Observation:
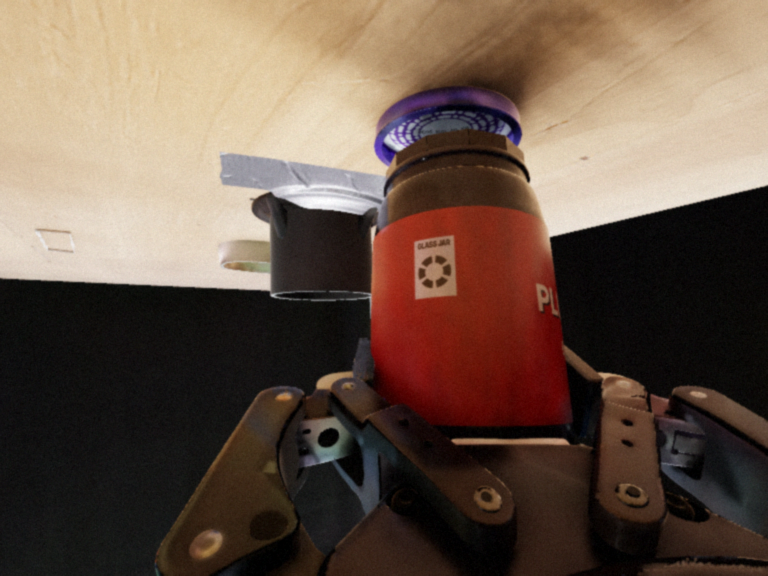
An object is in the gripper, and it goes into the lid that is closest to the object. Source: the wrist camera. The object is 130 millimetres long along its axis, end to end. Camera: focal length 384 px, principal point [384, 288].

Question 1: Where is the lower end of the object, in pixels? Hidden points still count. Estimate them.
[453, 171]
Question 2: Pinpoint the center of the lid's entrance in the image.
[445, 147]
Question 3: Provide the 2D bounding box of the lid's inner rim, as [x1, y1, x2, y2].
[382, 111, 513, 173]
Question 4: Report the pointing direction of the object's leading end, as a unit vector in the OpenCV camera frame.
[0.00, -0.96, 0.27]
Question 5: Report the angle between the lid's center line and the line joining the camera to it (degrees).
64
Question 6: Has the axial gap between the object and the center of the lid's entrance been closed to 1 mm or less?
no
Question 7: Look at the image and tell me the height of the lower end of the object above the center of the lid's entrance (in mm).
14.4
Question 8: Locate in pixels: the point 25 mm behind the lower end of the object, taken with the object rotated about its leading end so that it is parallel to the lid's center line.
[455, 226]
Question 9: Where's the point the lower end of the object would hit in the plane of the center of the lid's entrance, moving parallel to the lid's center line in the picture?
[451, 141]
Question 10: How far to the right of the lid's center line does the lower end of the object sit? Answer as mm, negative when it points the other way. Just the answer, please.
+2.9
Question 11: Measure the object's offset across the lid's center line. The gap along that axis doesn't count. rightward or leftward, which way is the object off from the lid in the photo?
rightward
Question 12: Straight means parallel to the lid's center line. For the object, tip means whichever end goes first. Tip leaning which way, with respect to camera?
Away from the camera.
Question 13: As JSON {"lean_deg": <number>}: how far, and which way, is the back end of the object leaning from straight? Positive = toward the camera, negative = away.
{"lean_deg": 9}
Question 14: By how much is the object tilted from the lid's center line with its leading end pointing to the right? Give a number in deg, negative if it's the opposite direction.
-1
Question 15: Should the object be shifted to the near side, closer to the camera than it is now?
No
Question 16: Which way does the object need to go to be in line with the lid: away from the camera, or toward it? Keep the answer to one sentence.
It needs to go away from the camera.
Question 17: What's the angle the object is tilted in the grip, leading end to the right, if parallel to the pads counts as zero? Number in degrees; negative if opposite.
0
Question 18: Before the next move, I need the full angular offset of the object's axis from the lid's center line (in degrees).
9
